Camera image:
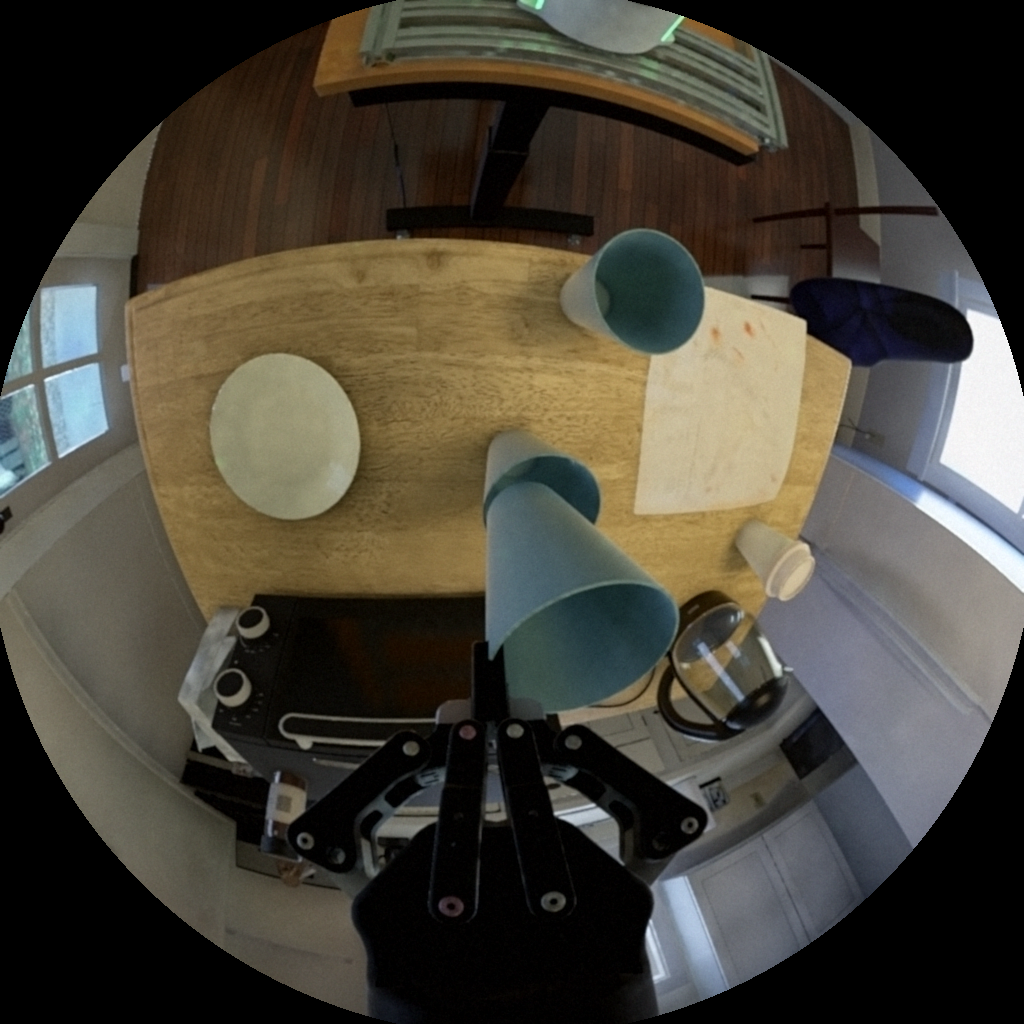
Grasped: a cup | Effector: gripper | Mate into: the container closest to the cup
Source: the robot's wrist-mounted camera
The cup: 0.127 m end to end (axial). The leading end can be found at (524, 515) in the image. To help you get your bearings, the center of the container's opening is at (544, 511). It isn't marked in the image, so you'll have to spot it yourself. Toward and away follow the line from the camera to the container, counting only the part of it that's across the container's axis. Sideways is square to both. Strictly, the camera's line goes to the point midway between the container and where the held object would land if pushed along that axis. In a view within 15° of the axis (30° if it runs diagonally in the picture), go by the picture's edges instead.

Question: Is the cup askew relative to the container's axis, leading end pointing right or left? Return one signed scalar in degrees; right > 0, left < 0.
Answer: -1.2
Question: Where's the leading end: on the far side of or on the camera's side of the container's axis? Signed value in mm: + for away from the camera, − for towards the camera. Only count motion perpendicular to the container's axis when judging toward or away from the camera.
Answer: -6
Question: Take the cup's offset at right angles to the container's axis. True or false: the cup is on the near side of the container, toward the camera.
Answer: True
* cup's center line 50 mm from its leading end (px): (543, 557)
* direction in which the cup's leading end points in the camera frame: [-0.19, -0.48, 0.86]
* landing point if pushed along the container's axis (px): (523, 513)
